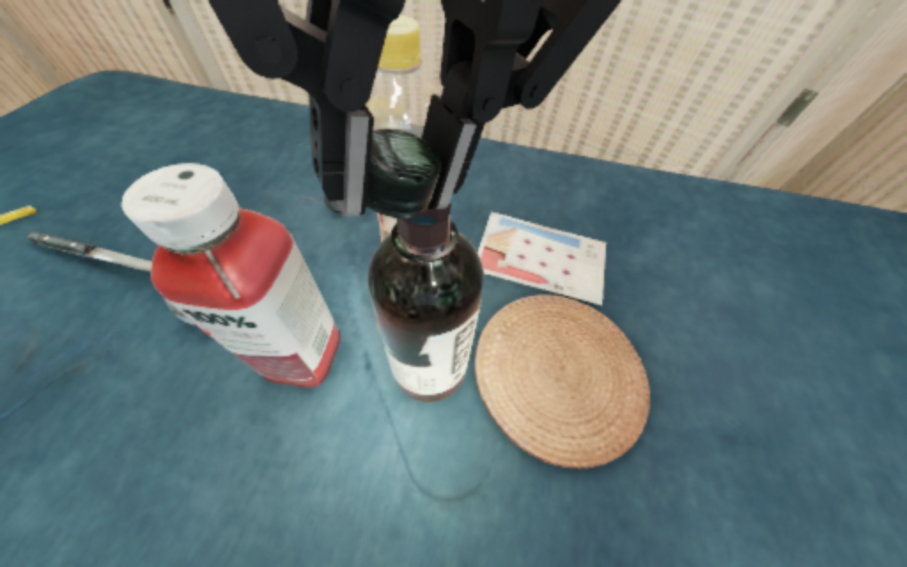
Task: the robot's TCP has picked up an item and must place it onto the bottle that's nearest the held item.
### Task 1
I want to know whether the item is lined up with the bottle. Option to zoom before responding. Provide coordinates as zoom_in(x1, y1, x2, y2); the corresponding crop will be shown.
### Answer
zoom_in(290, 90, 500, 300)
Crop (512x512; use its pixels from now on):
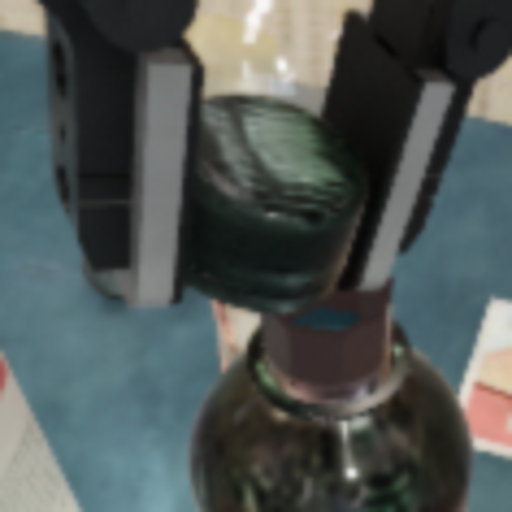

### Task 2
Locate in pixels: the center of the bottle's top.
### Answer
[327, 287]

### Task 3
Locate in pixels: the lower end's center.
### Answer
[251, 248]

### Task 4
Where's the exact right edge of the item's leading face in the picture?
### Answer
[338, 264]

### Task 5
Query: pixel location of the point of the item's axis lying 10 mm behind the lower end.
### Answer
[263, 197]

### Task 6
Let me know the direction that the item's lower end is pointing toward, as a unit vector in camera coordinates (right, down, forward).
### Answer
[-0.32, 0.56, 0.76]

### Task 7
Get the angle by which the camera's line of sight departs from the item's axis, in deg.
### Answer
50.9 degrees

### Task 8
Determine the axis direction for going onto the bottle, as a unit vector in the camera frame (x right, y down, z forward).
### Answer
[-0.05, 0.56, 0.83]

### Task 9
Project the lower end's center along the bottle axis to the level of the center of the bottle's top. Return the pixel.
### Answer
[258, 300]

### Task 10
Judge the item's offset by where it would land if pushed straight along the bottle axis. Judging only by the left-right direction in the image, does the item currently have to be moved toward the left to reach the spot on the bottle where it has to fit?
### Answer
No

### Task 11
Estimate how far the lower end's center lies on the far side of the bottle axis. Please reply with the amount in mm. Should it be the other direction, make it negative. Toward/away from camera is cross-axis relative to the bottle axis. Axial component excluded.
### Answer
-2

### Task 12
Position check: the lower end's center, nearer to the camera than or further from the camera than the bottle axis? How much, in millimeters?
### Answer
Nearer, 2 mm

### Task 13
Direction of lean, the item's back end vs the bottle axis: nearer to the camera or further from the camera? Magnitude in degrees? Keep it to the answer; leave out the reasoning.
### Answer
Nearer, 0.1 degrees

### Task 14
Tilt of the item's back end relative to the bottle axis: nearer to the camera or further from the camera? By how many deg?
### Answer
Nearer, 0.1 degrees

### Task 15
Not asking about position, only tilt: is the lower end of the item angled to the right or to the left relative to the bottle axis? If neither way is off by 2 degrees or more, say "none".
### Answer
Left

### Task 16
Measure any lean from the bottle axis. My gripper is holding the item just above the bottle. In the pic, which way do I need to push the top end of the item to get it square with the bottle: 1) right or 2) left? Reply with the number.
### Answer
2
